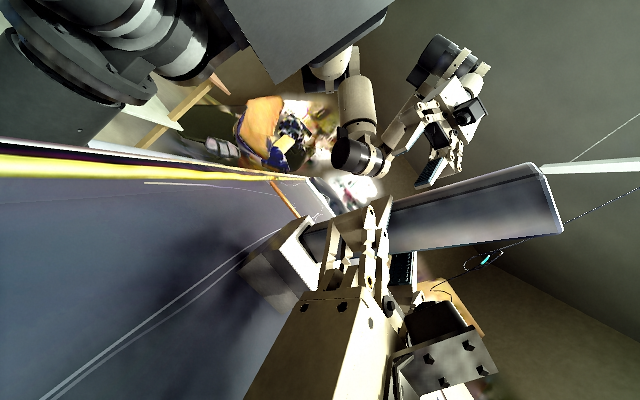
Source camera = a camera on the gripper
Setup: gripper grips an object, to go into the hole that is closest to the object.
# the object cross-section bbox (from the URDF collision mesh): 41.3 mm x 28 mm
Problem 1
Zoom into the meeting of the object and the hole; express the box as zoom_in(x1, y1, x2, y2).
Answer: zoom_in(280, 170, 440, 330)
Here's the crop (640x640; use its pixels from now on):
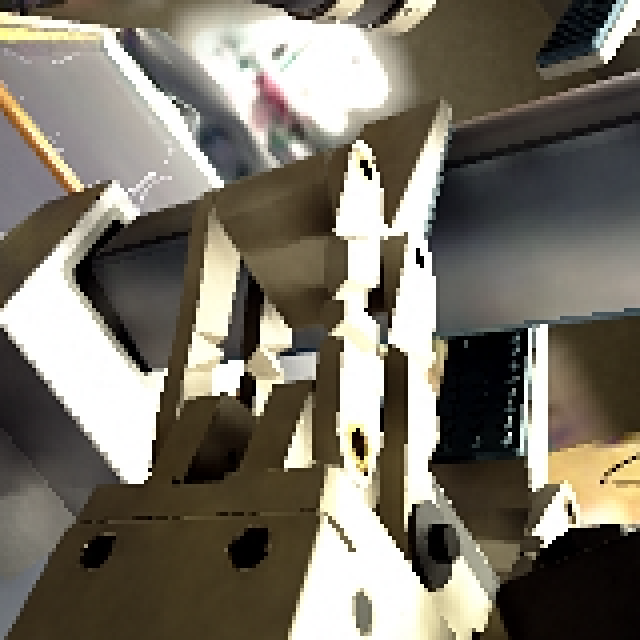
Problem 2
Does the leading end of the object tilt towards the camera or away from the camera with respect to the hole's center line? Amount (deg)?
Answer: Towards, 1°
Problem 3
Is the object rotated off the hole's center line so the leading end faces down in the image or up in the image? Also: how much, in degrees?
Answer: 0°
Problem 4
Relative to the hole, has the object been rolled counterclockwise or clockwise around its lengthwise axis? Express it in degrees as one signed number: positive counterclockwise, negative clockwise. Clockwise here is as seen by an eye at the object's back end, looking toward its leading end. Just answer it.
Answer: -7
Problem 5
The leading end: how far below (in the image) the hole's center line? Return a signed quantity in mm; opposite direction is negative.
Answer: -0.3
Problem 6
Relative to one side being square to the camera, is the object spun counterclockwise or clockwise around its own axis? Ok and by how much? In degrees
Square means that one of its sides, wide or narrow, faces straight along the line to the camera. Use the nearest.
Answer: Counterclockwise, 26°
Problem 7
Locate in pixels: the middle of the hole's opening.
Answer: [131, 296]
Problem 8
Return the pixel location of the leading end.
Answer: [140, 293]
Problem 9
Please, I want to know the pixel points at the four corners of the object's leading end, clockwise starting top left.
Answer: [84, 262], [133, 217], [191, 320], [148, 372]
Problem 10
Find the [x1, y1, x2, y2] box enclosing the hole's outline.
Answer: [68, 215, 187, 380]
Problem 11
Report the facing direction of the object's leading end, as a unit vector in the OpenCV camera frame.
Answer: [-0.72, 0.28, 0.64]
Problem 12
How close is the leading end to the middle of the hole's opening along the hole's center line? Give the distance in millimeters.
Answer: 1.6 mm
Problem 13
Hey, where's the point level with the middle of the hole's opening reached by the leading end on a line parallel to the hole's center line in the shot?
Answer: [137, 293]
